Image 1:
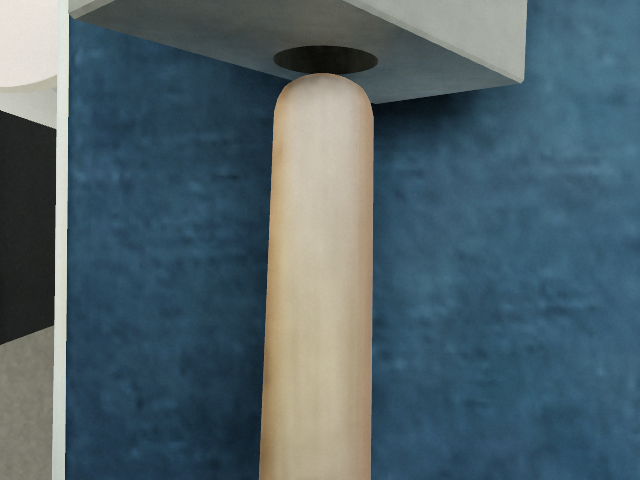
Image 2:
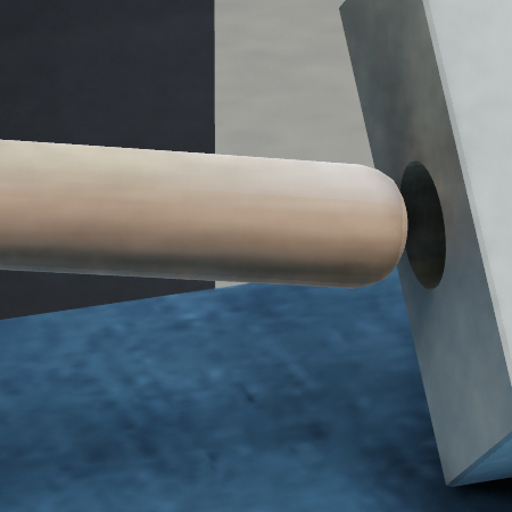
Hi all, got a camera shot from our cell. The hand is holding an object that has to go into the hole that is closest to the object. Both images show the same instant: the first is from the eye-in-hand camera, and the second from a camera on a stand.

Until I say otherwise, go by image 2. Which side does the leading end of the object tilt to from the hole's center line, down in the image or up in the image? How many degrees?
down, 10°
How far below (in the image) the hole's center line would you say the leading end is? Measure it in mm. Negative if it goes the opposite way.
0.0
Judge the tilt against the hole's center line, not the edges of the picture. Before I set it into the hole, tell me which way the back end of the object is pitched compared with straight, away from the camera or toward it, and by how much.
Toward the camera by 5°
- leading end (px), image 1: (324, 85)
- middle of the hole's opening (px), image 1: (325, 61)
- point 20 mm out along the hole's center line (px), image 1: (321, 195)
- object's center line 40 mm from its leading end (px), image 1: (312, 356)
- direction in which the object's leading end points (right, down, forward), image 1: [0.04, -0.99, 0.17]
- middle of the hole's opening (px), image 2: (422, 225)
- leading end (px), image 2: (394, 228)
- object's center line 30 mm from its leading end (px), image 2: (157, 215)
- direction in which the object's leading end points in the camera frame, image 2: [0.91, 0.07, 0.41]
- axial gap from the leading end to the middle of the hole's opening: 3.5 mm
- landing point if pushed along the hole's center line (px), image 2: (422, 224)
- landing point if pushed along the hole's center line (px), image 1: (325, 61)
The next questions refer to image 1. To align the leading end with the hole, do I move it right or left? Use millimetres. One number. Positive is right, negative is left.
0.0
